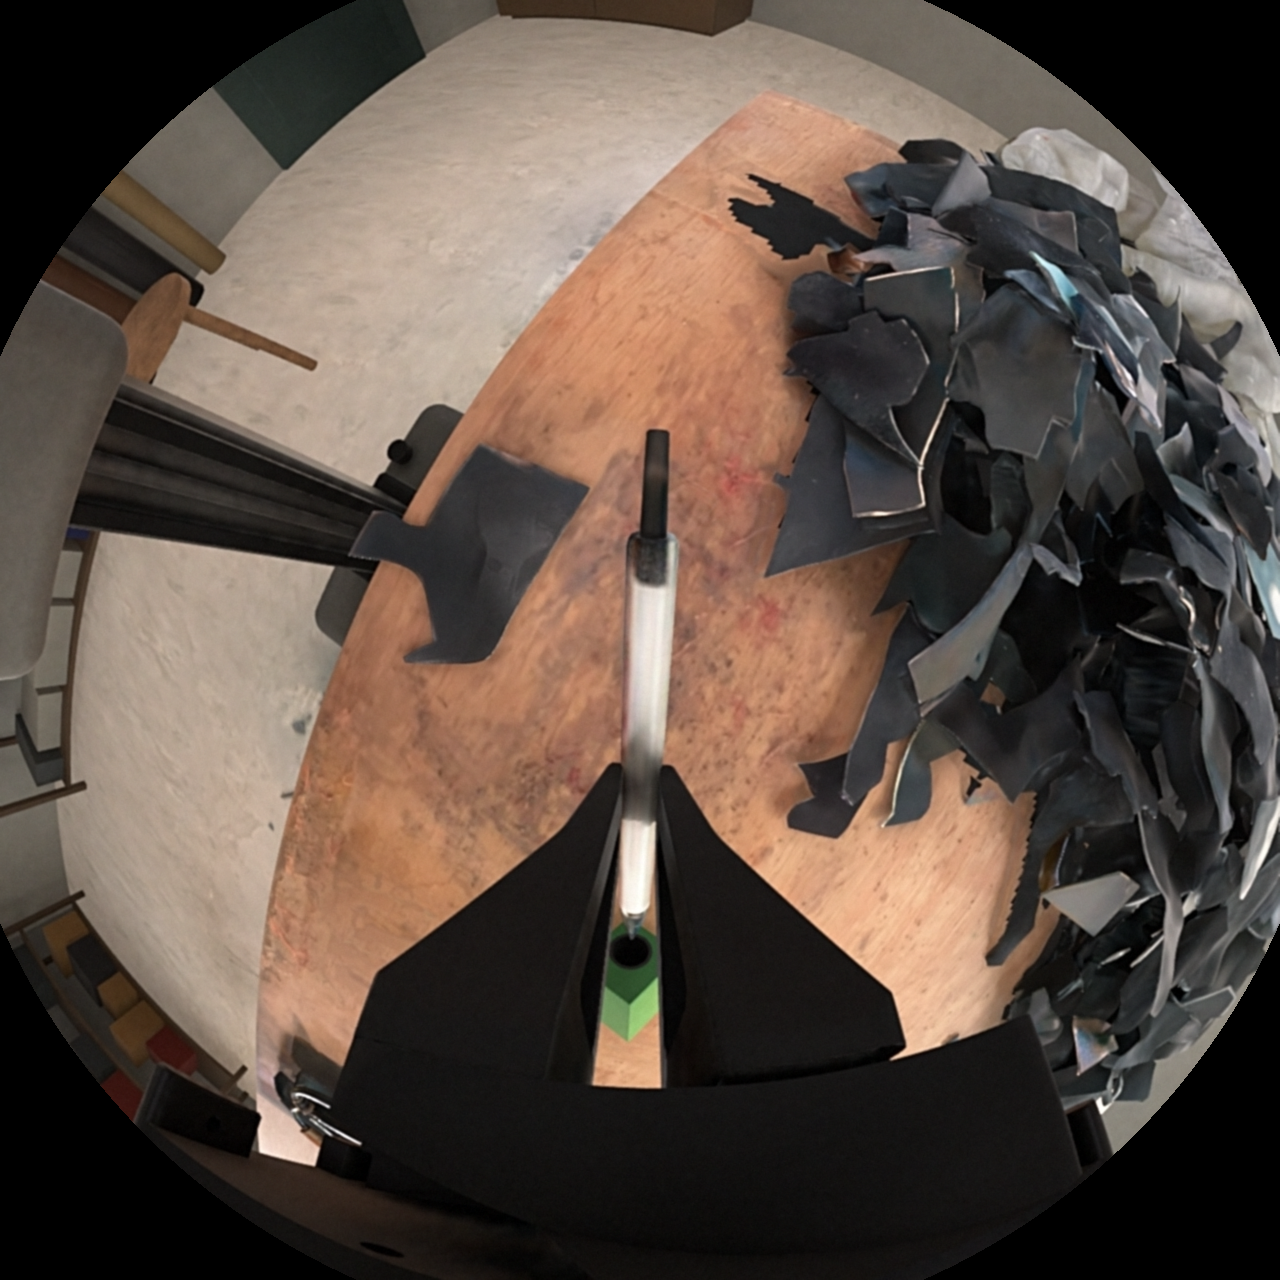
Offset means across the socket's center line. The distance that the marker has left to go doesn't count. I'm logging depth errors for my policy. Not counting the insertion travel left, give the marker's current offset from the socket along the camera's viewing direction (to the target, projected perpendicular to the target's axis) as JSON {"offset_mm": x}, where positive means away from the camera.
{"offset_mm": -3}
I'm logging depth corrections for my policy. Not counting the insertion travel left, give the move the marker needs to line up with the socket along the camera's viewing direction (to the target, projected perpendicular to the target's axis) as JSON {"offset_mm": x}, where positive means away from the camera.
{"offset_mm": 3}
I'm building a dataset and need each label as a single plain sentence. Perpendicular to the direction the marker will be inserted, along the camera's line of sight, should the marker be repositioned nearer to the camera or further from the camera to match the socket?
It should be repositioned further from the camera.
